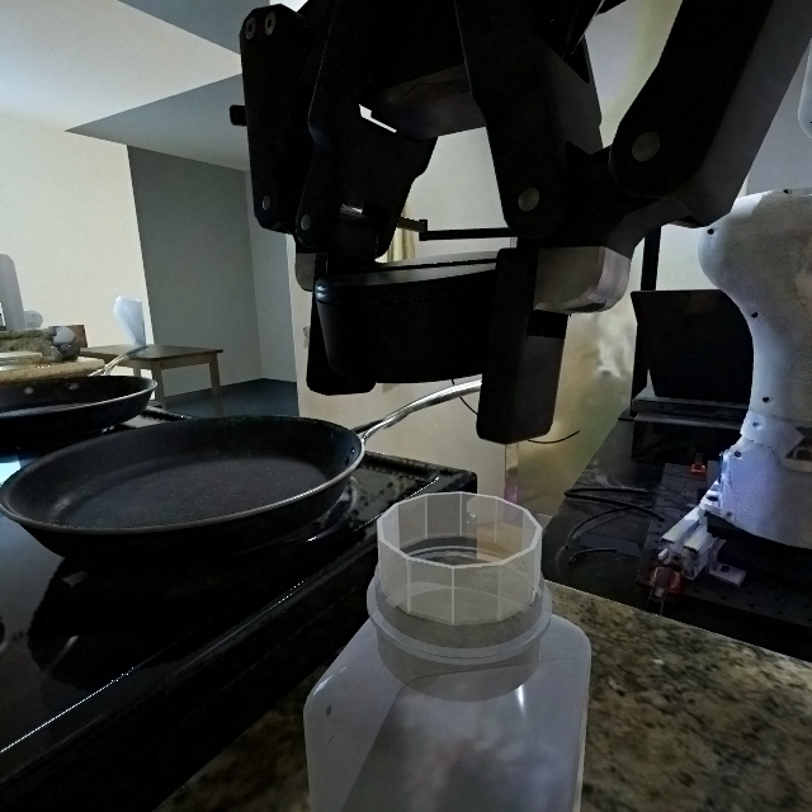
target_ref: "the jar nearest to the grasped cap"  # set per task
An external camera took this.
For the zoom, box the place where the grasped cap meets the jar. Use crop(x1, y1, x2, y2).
crop(220, 280, 670, 730)
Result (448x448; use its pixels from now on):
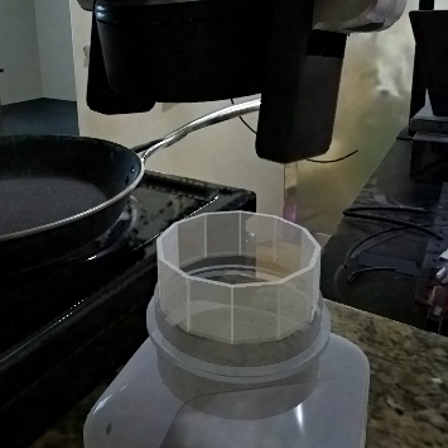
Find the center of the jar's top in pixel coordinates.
(236, 242)
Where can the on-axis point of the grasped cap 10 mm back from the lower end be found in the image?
(208, 29)
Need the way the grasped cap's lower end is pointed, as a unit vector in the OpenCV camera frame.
[0.12, 0.92, 0.36]
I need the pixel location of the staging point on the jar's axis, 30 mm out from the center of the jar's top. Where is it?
(237, 142)
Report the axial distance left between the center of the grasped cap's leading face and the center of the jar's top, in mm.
51.0
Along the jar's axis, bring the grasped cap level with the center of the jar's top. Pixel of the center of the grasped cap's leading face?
(214, 252)
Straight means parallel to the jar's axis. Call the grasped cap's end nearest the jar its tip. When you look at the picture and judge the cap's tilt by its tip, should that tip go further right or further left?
The tip should go further left.
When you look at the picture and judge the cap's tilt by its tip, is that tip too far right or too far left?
The tip is too far right.
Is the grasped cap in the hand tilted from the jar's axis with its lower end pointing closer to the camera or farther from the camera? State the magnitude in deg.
9° farther
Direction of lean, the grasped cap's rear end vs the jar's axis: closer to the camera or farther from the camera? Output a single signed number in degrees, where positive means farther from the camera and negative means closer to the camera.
-9
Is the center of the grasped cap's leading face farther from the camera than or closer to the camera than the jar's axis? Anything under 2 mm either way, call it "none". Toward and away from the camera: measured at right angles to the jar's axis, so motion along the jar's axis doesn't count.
closer
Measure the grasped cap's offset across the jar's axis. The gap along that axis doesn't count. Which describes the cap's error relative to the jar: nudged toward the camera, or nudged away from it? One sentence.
It's nudged toward the camera.
